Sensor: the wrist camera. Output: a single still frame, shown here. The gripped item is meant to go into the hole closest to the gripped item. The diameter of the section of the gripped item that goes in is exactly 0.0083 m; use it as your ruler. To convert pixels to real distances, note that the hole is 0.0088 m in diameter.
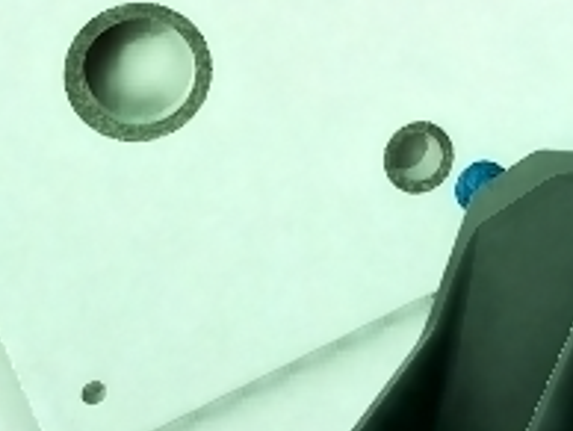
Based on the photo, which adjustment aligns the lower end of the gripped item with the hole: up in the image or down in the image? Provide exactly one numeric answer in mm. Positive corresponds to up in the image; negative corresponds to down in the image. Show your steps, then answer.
Leading end at [480, 186], hole at [419, 157]
Gap along the axis ≈ 29.1 mm
Pushed straight in, it lands at [425, 145]
Its miss has a component of 12.2 px up in the image
Scale that way ≈ 5.67 px/mm
Offset = 12.2 / 5.67 = 2.2 mm
Answer: -2.2
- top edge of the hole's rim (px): [419, 132]
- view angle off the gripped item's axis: 25 degrees
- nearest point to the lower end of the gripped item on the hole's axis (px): [473, 201]
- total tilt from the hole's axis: 1 degree
